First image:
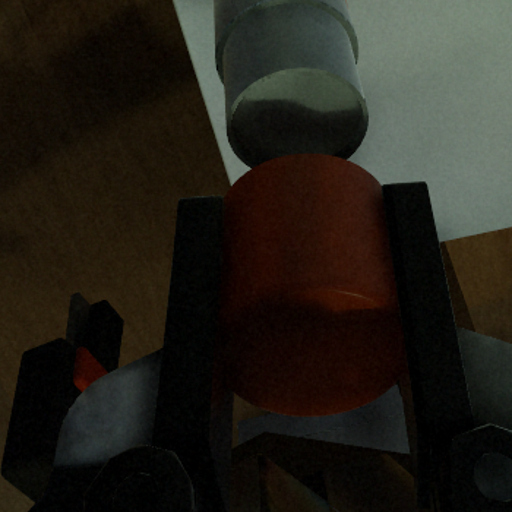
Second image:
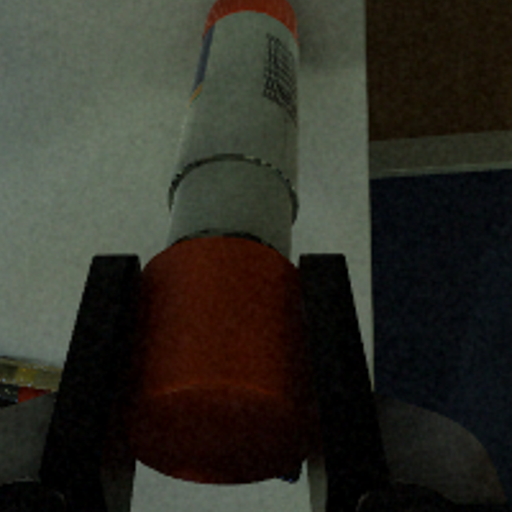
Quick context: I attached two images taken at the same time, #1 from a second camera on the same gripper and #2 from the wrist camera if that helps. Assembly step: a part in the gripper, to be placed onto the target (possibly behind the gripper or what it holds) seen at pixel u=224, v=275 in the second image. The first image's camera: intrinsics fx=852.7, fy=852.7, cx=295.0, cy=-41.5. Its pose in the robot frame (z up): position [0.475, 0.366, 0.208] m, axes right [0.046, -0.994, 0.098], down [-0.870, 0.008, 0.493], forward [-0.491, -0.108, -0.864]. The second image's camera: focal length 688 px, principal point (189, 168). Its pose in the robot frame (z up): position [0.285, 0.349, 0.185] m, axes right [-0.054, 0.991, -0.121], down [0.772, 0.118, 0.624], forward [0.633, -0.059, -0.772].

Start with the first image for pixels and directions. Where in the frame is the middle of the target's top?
(297, 125)
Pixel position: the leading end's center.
(305, 218)
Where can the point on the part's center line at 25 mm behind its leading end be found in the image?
(313, 356)
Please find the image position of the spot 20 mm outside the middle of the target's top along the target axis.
(311, 215)
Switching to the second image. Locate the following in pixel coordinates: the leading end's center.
(221, 294)
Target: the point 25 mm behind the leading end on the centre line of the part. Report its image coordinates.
(216, 440)
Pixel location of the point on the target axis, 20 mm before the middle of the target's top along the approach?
(214, 368)
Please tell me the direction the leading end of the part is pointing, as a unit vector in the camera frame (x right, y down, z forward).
[0.06, -0.65, 0.76]
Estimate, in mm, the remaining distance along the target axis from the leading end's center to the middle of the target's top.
12 mm
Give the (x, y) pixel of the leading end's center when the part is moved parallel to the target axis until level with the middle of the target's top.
(226, 241)
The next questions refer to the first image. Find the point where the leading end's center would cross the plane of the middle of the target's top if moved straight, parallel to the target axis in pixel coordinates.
(297, 165)
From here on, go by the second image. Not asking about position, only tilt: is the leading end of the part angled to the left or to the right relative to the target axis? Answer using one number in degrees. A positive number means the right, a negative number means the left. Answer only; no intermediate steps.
-4
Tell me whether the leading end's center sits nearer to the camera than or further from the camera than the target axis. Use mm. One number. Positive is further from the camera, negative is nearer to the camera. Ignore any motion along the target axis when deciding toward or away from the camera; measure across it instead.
-9
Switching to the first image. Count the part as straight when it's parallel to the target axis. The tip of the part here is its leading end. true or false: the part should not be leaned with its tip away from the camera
true
